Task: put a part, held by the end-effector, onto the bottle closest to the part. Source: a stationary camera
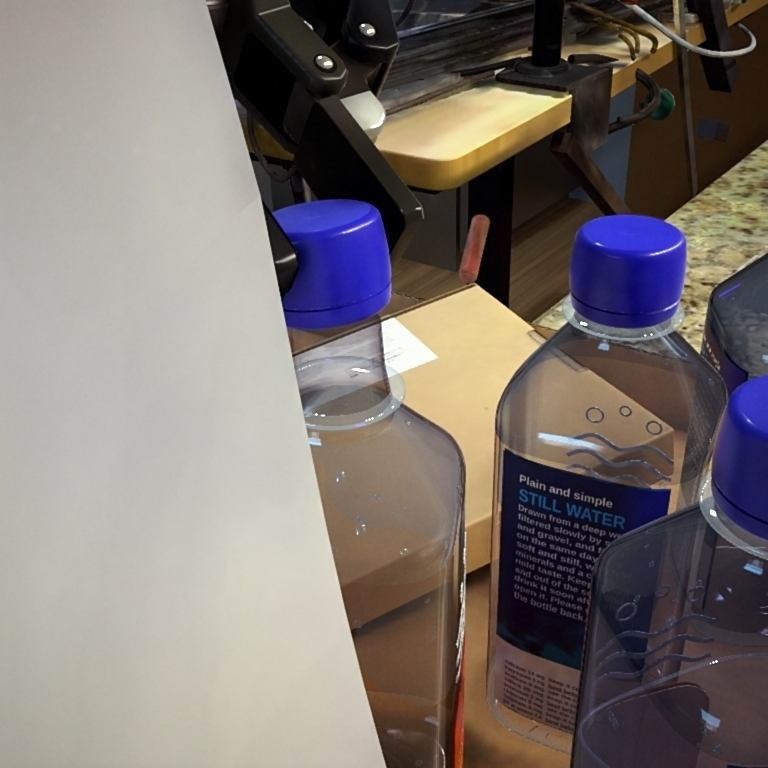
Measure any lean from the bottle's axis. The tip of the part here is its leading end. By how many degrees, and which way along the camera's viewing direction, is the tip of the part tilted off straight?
6° toward the camera
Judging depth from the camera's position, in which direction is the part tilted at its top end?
Away from the camera's position
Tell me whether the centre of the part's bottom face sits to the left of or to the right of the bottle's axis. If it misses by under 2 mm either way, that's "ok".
ok
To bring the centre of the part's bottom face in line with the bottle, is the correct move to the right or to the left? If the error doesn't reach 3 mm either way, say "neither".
neither
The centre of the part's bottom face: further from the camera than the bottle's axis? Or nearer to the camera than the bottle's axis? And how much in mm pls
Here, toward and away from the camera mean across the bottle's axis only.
Nearer, 0.2 mm
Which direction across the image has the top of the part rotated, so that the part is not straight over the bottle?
Left
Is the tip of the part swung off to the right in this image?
Yes.
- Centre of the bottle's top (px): (333, 323)
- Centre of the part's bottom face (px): (329, 306)
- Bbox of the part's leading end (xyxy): [267, 283, 391, 331]
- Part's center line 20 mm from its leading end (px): (316, 223)
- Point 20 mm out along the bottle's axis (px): (327, 244)
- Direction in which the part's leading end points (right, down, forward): [0.12, 0.90, 0.43]
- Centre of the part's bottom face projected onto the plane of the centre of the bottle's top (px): (330, 324)
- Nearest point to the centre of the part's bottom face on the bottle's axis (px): (332, 305)
